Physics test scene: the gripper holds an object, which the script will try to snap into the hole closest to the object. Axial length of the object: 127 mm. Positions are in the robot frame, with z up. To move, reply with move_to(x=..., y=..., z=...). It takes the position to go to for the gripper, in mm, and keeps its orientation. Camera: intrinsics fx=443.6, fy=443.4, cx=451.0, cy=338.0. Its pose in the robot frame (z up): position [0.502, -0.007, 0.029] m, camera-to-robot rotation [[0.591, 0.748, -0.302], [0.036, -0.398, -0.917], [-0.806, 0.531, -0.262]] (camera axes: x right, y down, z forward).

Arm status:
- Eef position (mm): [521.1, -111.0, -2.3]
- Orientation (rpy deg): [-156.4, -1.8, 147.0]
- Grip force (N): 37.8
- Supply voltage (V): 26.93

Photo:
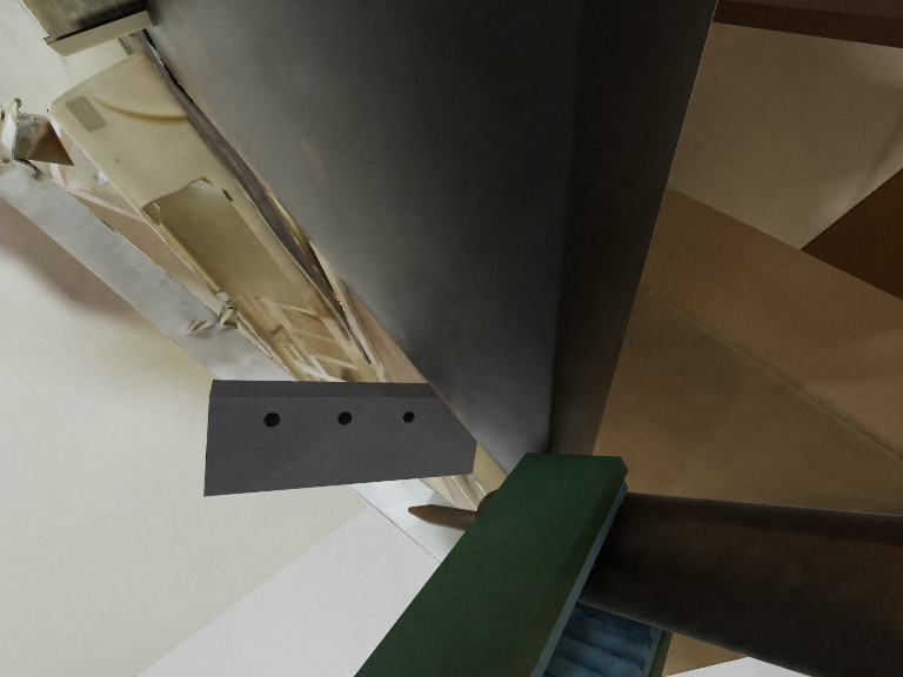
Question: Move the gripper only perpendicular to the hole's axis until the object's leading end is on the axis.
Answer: move_to(x=522.8, y=-112.5, z=1.3)
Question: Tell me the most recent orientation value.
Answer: [-156.4, -1.8, 147.0]
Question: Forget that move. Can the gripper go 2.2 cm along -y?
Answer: move_to(x=521.1, y=-133.0, z=-2.3)
